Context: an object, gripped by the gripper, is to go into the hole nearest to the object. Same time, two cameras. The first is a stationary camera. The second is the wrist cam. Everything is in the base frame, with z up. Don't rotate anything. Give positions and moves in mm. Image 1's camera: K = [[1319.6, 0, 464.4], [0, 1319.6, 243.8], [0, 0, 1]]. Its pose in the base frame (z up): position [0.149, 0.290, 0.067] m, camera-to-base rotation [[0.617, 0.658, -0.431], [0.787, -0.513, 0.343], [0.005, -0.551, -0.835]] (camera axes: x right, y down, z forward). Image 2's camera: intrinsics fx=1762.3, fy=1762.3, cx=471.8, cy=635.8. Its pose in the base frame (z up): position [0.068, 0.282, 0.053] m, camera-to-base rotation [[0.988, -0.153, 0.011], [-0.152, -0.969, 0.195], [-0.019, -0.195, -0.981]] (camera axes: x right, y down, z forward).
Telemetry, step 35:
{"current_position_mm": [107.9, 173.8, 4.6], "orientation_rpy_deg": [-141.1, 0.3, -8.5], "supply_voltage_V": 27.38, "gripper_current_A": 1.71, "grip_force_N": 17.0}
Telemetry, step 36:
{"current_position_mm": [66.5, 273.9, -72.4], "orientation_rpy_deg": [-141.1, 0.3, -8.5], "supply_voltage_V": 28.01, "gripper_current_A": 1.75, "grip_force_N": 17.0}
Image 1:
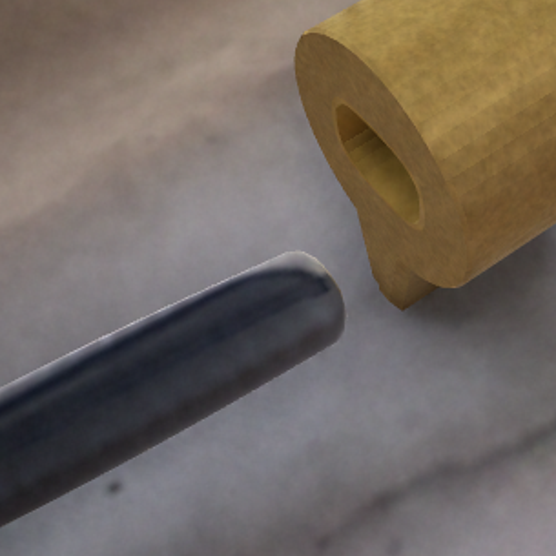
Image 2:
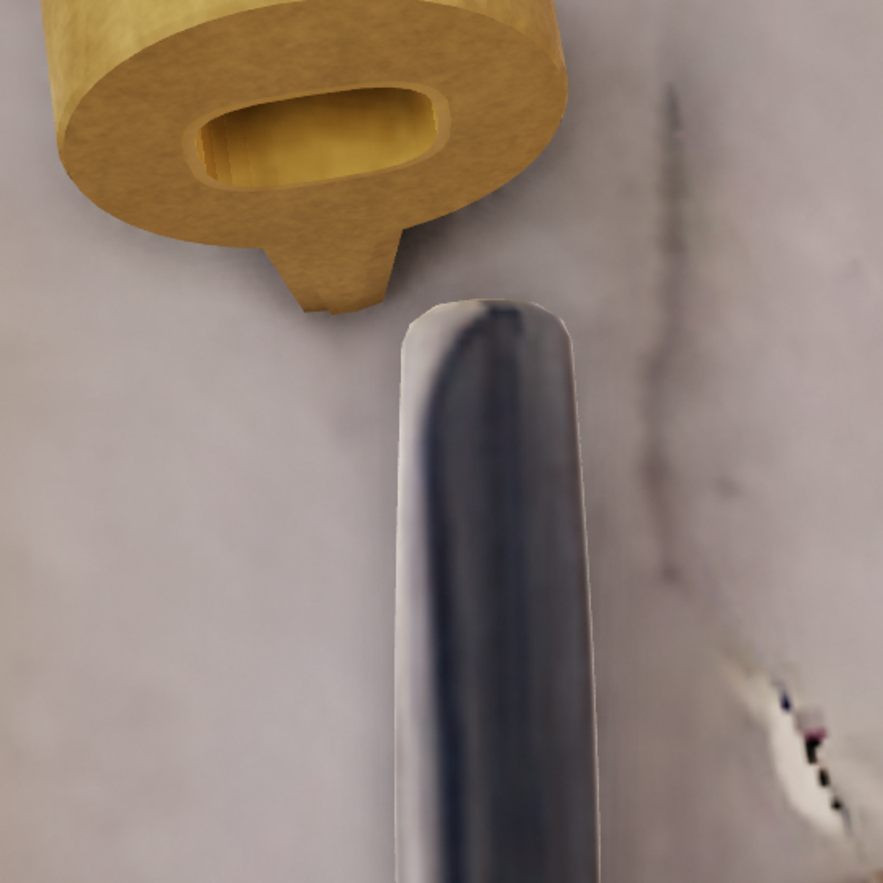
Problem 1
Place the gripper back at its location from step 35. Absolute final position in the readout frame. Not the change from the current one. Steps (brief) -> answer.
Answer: Now at [66.5, 273.9, -72.4]
Move by [41.4, -100.1, 77.0]
x: 66.5 + 41.4 = 107.9
y: 273.9 - 100.1 = 173.8
z: -72.4 + 77.0 = 4.6
=> [107.9, 173.8, 4.6]
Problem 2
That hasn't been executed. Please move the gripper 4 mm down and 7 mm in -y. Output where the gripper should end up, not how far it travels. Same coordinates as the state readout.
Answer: [66.5, 266.9, -76.4]
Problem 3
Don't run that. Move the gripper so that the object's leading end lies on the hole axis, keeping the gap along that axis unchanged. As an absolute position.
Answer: [56.2, 273.9, -70.4]
